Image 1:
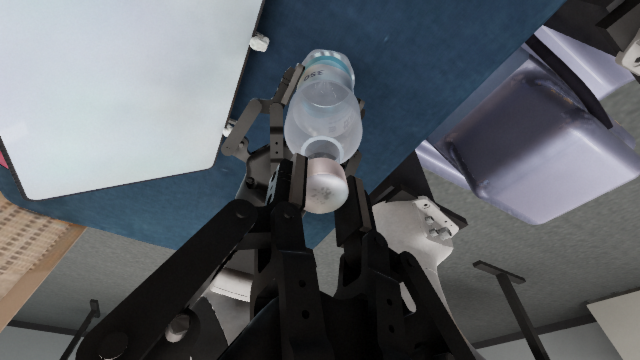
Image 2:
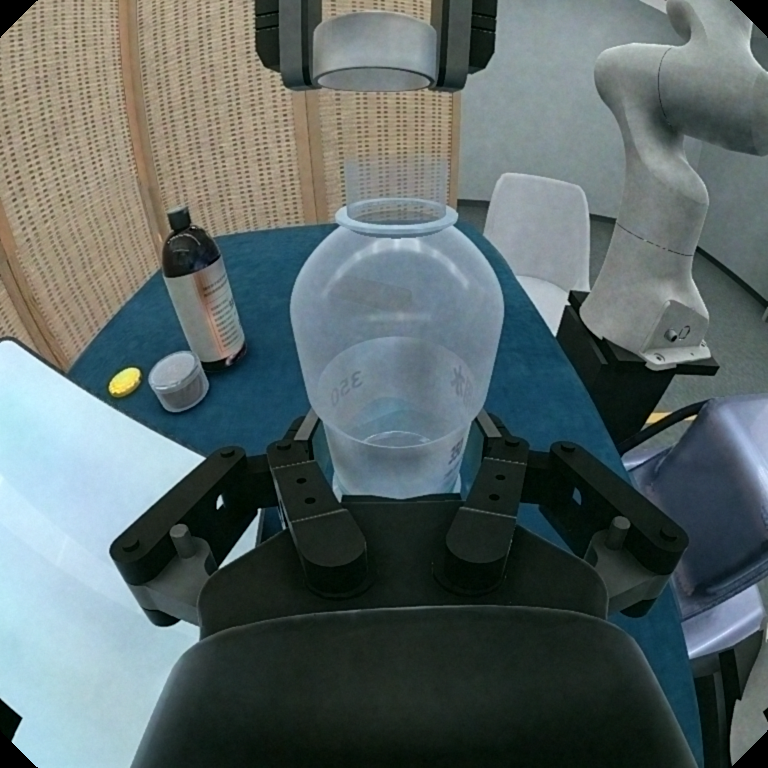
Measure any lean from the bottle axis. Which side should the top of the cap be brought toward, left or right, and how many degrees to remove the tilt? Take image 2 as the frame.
Left, 3°

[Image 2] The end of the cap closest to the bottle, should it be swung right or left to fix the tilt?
It should be swung right.

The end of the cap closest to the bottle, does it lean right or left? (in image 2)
It leans left.

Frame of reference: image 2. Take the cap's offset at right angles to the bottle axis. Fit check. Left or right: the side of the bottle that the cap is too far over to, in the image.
Left

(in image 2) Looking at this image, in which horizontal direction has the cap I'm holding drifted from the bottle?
To the left.

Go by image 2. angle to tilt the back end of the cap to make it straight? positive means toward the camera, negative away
+8°

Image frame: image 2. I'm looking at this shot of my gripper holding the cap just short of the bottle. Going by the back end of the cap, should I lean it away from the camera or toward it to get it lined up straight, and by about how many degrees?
Toward the camera, 8°

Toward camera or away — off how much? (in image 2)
8 mm away from the camera.

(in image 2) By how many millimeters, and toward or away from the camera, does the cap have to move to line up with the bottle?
8 mm toward the camera.

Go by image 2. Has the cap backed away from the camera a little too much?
Yes
